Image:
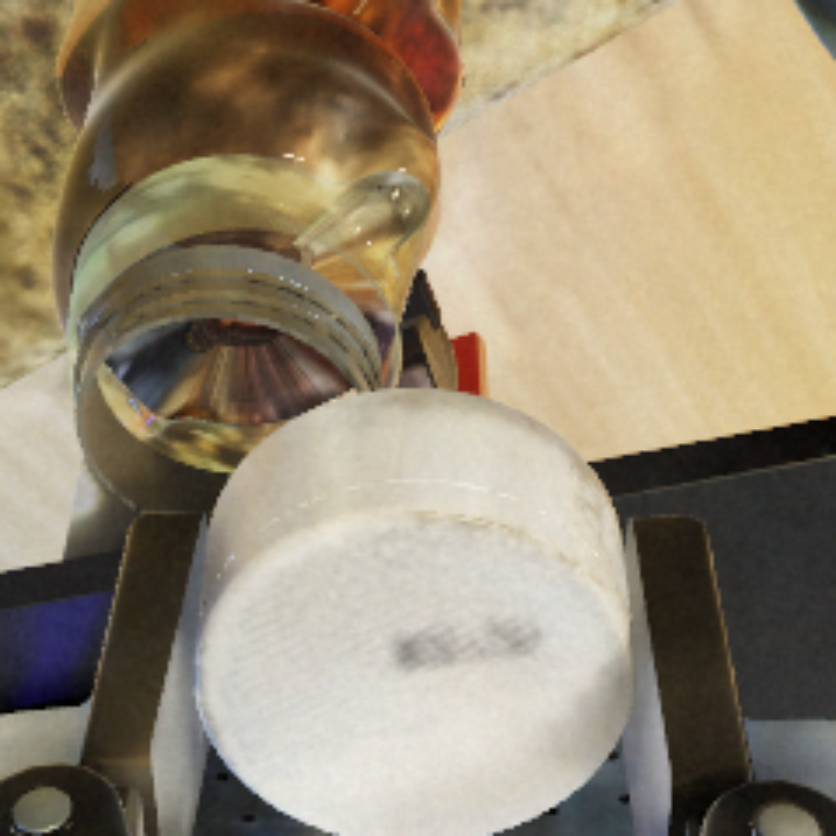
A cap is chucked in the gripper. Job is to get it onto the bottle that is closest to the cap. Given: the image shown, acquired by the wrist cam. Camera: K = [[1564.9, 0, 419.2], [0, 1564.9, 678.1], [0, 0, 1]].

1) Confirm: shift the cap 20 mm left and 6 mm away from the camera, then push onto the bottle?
Not yet. Swing the cap's tail end 10° away from the camera, pivoting on its leading end. Then make that move, and slide it straight on.
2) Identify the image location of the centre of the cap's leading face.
x=414, y=569
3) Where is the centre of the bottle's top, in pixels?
x=226, y=433
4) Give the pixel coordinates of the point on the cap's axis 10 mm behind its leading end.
x=414, y=632
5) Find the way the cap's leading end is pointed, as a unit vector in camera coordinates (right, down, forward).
[-0.01, -0.64, 0.77]
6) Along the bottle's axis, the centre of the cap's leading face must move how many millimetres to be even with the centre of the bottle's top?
25 mm
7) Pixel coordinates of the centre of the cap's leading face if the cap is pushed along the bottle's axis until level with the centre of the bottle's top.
x=412, y=404
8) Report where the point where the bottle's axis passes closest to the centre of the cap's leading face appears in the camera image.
x=208, y=598
